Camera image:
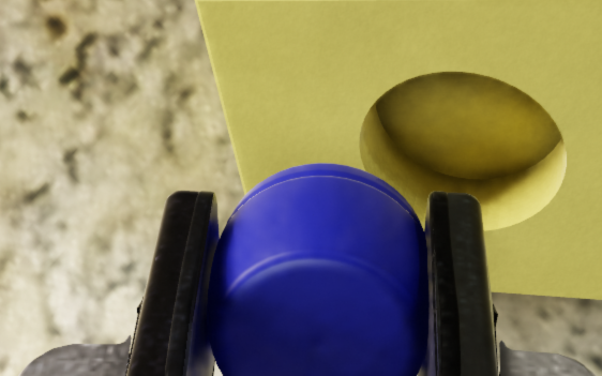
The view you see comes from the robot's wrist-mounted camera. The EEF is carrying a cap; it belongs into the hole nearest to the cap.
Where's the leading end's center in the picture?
[325, 247]
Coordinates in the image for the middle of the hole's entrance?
[460, 156]
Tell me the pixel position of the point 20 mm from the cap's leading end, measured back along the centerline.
[318, 330]
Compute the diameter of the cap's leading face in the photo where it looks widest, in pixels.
199 px
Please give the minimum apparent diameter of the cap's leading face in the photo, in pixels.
169 px
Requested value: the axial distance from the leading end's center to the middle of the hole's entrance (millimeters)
26.5 mm
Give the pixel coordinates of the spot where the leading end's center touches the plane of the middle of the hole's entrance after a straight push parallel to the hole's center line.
[360, 136]
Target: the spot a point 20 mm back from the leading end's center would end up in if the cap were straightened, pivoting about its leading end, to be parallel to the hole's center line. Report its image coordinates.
[291, 353]
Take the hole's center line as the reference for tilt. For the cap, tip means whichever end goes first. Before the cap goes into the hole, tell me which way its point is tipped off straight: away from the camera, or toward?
Away
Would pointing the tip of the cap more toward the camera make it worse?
No
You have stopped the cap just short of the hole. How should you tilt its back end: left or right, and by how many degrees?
Left, 8°
